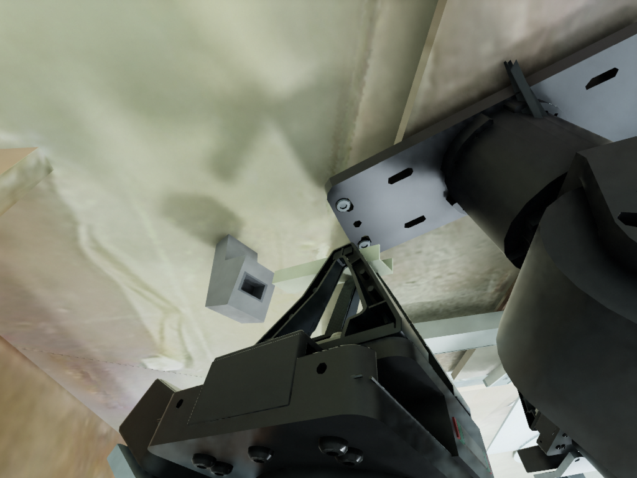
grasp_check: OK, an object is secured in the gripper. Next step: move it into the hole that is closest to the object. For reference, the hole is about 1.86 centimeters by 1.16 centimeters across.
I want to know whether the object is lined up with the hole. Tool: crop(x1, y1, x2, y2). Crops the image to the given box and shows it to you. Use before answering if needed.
crop(210, 210, 330, 330)
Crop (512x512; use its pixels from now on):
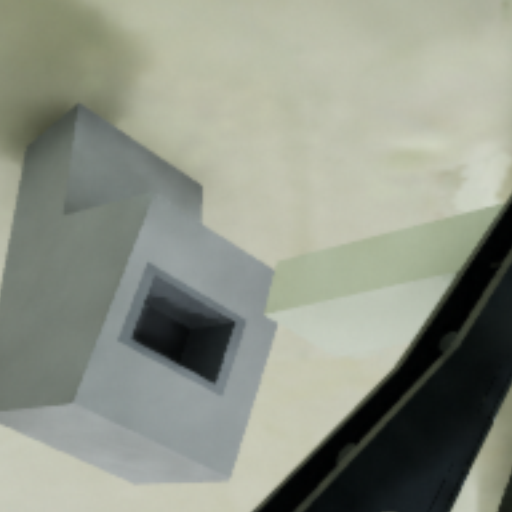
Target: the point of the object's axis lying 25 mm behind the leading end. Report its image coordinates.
[432, 281]
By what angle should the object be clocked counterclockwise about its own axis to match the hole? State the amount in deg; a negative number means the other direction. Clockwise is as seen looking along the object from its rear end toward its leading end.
-1
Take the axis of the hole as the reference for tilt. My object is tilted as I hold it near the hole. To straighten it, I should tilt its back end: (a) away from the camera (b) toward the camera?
b
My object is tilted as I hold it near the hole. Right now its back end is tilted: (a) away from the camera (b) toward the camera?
a
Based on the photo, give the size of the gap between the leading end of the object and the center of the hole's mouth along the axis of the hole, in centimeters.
2.95 cm
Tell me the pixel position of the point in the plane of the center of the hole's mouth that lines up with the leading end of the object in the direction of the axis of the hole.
[186, 328]
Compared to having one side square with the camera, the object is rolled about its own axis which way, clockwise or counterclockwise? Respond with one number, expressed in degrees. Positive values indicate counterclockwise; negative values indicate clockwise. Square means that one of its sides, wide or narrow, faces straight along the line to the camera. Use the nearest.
-33
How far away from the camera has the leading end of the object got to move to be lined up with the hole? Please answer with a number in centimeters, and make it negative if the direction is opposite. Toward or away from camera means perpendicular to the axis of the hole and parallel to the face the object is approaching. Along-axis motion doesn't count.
-0.03
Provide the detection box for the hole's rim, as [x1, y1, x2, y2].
[130, 274, 235, 384]
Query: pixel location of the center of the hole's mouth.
[185, 330]
